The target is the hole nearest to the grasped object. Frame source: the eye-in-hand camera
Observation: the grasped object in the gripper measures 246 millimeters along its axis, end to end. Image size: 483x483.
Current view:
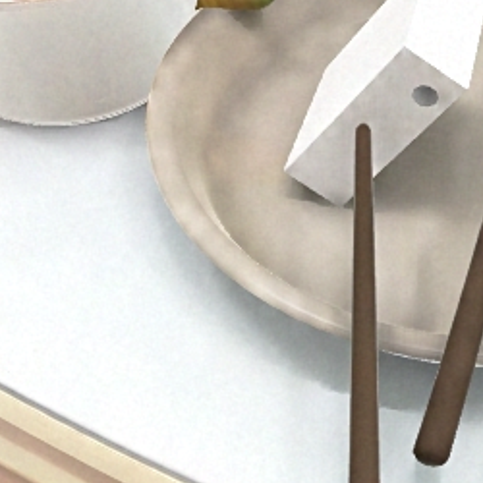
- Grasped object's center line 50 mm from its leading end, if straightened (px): (311, 274)
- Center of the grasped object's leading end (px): (363, 126)
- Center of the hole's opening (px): (425, 96)
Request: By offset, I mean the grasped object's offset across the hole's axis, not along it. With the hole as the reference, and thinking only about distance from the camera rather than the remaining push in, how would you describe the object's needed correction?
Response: Closer to the camera
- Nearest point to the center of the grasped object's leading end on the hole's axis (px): (416, 127)
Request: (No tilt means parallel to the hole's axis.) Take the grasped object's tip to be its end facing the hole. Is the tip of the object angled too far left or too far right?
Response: Too far left
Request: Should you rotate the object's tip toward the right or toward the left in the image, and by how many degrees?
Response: Toward the right, 14°
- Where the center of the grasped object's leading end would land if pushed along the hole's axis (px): (373, 95)
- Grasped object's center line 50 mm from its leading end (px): (364, 296)
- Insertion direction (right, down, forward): [0.24, -0.55, 0.80]
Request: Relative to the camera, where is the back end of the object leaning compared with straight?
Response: Away from the camera
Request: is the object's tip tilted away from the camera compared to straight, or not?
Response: no
